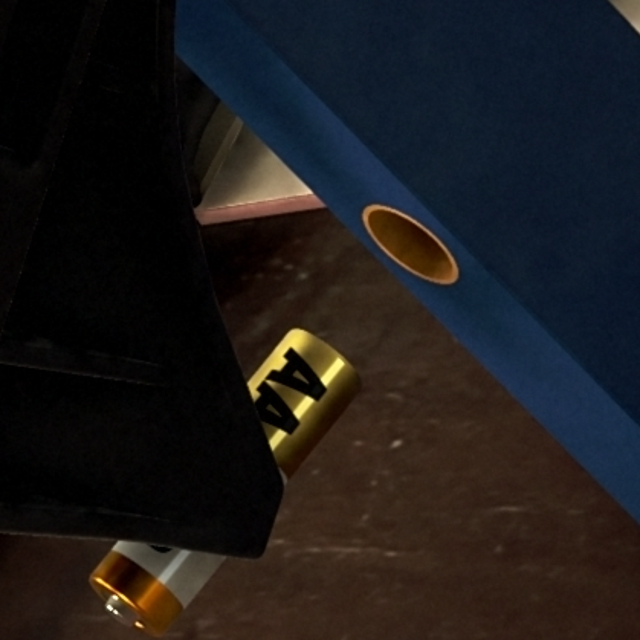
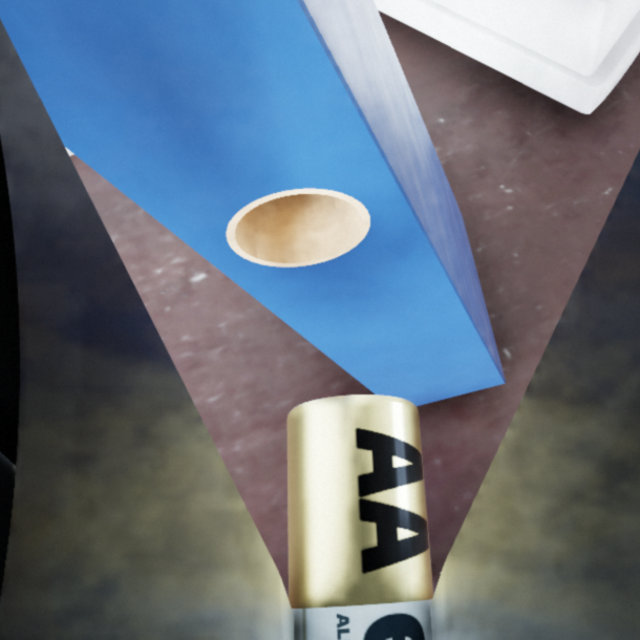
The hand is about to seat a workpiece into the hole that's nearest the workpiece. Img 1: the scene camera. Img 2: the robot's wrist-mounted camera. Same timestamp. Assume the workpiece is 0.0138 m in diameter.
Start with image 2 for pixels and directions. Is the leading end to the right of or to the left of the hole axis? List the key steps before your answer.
Leading end at x=352, y=409, hole at x=299, y=231
Gap along the axis ≈ 23.7 mm
Pushed straight in, it lands at x=322, y=221
Its miss has a component of 24.2 px to the right
Scale that way ≈ 8.31 px/mm
Offset = 24.2 / 8.31 = 2.9 mm
Final answer: right
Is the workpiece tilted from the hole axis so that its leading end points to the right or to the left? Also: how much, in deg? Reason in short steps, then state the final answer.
Leading end at x=352, y=409
20 mm back along its center line: x=362, y=617
If it were straight, that would be at x=385, y=614
The difference has a component of 23.5 px to the left
At about 10.67 px/mm, that's 23.5 / 10.67 = 2.2 mm
Its back end leans asin(2.2 / 20) = 6° that way, so its leading end points to the right
Final answer: 6 deg right
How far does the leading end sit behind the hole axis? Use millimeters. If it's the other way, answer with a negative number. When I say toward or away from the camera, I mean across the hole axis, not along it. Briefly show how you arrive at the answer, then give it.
Image 2: leading end at x=352, y=409, hole at x=299, y=231
Image 1: leading end at x=328, y=357, hole at x=410, y=244
Let g be the gap along the axis, d the offset away from image 2's camera, and s the offset to the right in image 2
s ≈ 2.9 mm
In image 2 it looks 19.3 mm out along the axis: 0.85 g + 0.53 d - 0.01 s = 19.3
In image 1 it looks 0.6 mm across the axis (right is positive): 0.79 d + 0.62 s = 0.6
Solving: g = 23.7 mm, d = -1.5 mm
Final answer: -1.5
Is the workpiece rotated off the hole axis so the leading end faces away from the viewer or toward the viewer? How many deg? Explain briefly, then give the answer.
If it were straight, the workpiece would be seen about 73° from end-on
It's seen about 77° from end-on
Its back end leans 77 - 73 = 4° away from the viewer, so its leading end points toward the viewer
Final answer: 4 deg toward
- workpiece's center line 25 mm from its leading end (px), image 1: x=224, y=485
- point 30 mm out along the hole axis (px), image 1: x=296, y=392
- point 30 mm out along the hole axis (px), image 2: x=334, y=477
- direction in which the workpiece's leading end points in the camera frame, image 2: [-0.06, -0.93, 0.37]
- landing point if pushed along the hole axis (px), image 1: x=418, y=240
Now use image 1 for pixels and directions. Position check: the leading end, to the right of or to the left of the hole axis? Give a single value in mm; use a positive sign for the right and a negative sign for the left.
0.6
